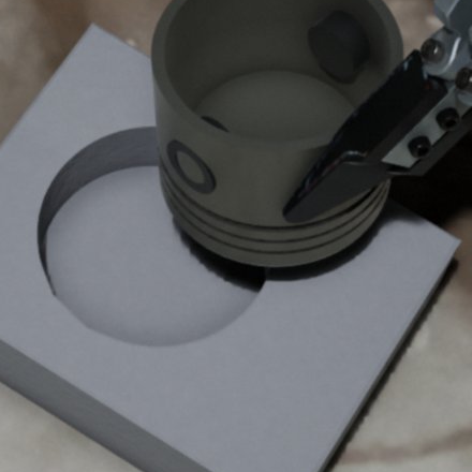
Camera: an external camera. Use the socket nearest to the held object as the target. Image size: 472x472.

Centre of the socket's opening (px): (156, 233)
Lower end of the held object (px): (274, 171)
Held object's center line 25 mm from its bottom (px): (275, 113)
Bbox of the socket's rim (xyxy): [37, 127, 274, 345]
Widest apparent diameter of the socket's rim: 238 px
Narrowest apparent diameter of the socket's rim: 218 px
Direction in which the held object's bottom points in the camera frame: [0.02, 0.55, 0.84]
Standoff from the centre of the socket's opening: 1.8 cm
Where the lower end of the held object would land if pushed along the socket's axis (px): (267, 198)
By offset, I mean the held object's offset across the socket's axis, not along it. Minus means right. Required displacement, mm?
28 mm
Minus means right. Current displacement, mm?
-28 mm
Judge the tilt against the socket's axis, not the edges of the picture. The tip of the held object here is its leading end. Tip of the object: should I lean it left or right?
Left.
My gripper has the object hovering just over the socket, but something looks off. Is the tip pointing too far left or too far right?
Too far right.
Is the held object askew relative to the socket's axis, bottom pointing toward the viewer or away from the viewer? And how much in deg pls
11° toward
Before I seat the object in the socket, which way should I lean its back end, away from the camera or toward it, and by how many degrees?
Toward the camera, by 11 degrees.
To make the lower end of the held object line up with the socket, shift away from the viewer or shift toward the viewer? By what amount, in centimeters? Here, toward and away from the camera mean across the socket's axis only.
1.6 cm toward
